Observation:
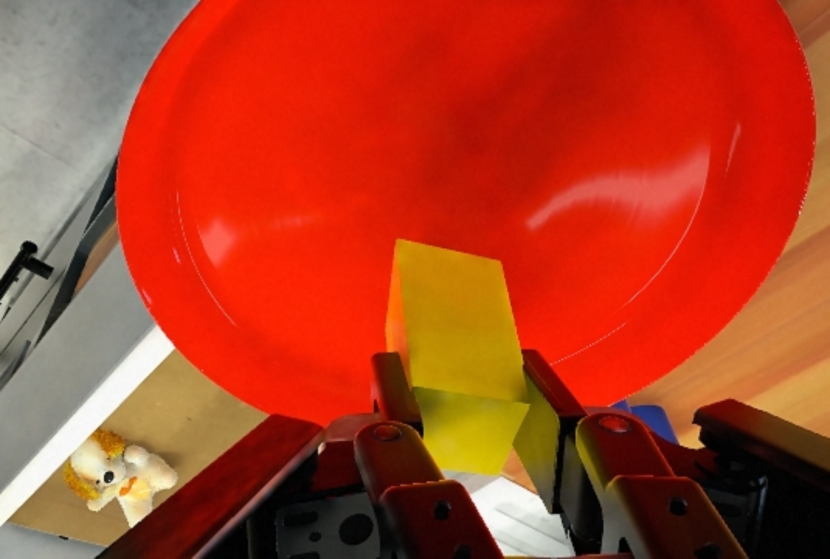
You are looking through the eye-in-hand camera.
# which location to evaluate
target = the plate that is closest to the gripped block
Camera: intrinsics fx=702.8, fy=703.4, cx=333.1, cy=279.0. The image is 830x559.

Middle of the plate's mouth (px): [453, 250]
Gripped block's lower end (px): [439, 296]
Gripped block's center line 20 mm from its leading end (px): [449, 362]
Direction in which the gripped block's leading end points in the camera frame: [-0.03, -0.79, 0.62]
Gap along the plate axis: 14.4 mm
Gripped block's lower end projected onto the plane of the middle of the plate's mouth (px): [433, 261]
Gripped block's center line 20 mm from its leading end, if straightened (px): [449, 352]
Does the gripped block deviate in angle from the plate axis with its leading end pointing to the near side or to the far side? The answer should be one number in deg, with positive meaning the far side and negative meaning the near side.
-11
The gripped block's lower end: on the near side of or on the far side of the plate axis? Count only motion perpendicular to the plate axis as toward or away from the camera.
Far side
